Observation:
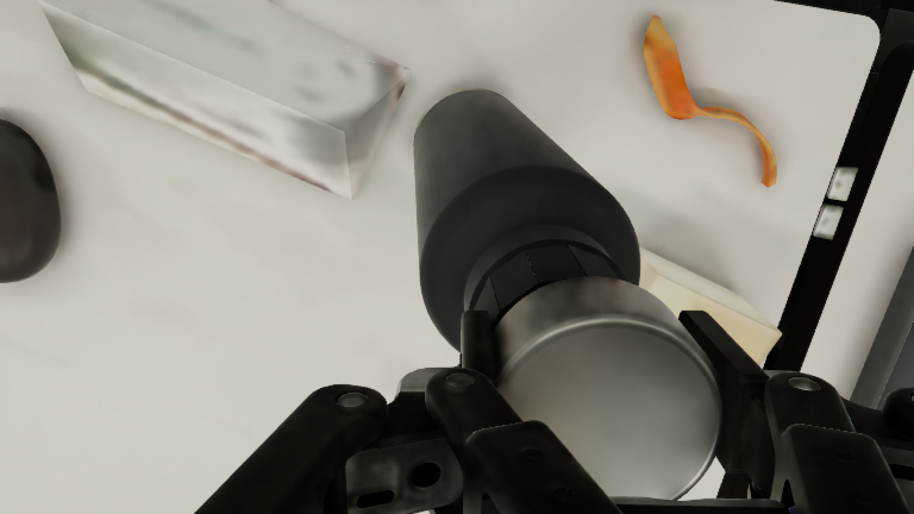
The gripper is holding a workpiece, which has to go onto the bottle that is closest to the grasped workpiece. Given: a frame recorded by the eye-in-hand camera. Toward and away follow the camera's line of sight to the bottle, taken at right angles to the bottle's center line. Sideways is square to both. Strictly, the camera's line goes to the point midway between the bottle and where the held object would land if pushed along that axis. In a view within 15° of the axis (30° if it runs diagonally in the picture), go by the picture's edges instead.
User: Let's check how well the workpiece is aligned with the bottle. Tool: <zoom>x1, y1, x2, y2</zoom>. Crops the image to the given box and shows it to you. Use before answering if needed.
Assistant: <zoom>410, 174, 750, 514</zoom>
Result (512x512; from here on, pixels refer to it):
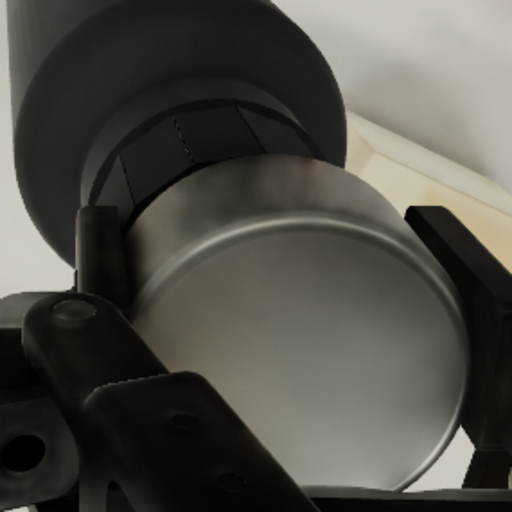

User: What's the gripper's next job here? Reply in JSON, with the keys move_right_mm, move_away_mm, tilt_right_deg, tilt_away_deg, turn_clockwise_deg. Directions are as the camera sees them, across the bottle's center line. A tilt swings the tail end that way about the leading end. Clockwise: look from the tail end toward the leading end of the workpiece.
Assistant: {"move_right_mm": -1.9, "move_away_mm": -2.6, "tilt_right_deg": 4, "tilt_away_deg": 6, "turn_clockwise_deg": 0}
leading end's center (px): (265, 302)
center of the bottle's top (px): (239, 277)
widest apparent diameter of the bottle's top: 268 px
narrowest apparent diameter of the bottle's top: 227 px
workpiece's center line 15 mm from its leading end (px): (281, 349)
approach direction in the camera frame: [-0.07, -0.36, 0.93]
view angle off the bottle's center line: 33°
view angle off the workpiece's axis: 28°
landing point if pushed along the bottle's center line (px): (256, 284)
